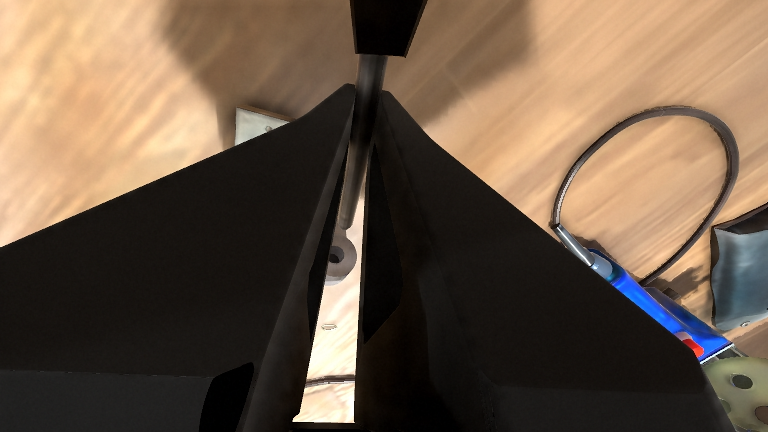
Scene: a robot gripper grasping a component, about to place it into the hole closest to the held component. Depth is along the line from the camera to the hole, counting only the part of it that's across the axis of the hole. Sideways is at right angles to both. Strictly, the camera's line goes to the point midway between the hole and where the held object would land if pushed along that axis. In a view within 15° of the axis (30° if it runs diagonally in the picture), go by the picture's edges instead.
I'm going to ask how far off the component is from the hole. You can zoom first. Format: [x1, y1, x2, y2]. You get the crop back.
[300, 170, 420, 290]
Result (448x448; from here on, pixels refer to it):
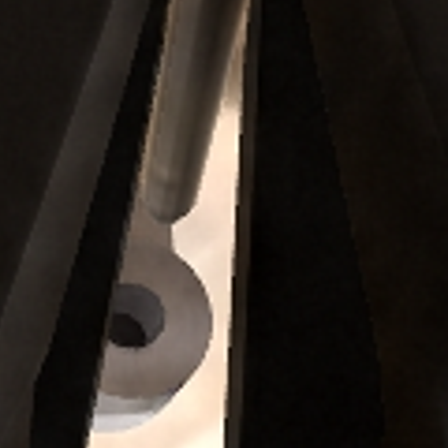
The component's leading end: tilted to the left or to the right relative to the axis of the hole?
Right
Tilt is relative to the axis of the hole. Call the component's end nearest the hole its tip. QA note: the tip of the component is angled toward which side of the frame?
Right
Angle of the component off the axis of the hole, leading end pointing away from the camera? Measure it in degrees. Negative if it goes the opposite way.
-1
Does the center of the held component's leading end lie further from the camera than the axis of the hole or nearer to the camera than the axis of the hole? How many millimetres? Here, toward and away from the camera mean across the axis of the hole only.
Further, 8.0 mm
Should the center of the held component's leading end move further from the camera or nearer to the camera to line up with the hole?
Nearer
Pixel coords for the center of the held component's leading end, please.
(165, 216)
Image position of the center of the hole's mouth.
(131, 315)
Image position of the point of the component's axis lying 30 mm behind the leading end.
(188, 67)
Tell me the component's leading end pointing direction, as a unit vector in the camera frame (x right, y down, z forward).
[-0.19, 0.53, 0.83]
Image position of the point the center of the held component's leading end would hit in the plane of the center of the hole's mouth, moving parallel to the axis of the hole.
(142, 257)
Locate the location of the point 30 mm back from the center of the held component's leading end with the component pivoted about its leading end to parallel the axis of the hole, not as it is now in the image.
(233, 94)
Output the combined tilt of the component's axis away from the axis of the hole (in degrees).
10°
